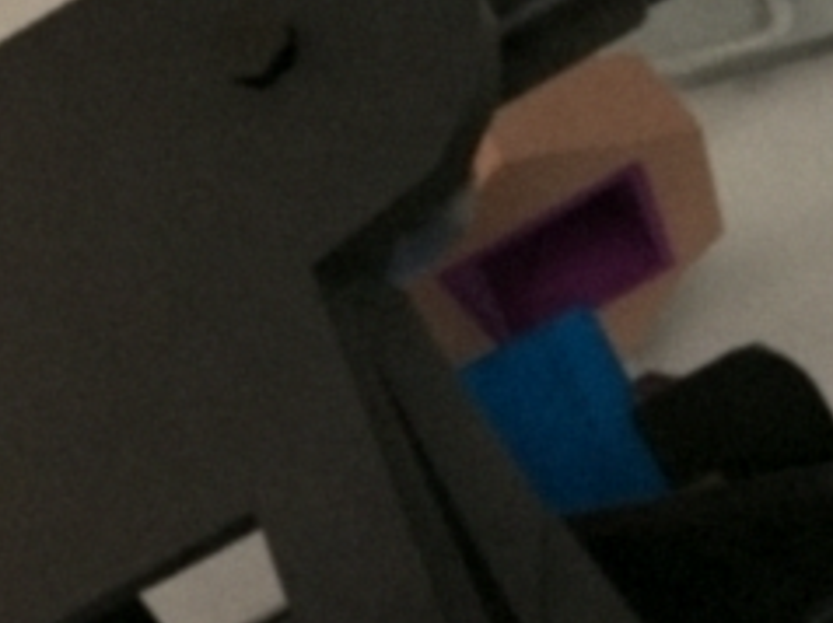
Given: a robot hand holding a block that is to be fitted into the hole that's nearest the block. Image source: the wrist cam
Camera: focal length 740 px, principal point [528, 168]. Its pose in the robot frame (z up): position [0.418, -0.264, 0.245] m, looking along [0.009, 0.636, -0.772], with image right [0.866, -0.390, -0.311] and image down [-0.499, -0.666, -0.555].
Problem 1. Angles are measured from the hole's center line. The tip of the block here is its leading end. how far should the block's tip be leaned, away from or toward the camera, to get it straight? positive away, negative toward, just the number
+5°

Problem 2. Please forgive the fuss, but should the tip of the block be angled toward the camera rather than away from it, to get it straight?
No

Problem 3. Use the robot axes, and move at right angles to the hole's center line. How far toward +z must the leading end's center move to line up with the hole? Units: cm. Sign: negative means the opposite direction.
+0.1

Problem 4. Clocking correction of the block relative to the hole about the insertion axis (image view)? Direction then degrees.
CCW 5 deg

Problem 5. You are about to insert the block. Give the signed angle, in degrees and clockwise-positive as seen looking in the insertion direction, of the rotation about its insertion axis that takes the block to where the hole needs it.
-5°

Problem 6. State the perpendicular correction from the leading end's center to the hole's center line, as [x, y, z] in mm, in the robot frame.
[25.2, 0.0, 1.4]

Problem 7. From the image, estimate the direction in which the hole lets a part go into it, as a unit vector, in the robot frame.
[0.00, 1.00, 0.00]

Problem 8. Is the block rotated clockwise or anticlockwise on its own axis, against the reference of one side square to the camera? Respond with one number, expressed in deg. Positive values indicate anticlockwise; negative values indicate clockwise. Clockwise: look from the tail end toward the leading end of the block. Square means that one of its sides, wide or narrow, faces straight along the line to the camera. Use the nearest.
+5
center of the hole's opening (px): [568, 270]
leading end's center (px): [516, 380]
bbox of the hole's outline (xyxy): [453, 174, 663, 349]
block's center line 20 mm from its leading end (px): [549, 454]
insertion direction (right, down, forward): [-0.39, -0.67, 0.64]
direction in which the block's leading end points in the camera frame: [-0.40, -0.72, 0.57]
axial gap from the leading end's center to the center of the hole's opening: 1.9 cm
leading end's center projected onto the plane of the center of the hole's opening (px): [489, 319]
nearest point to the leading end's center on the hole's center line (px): [601, 328]
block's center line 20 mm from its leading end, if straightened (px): [548, 452]
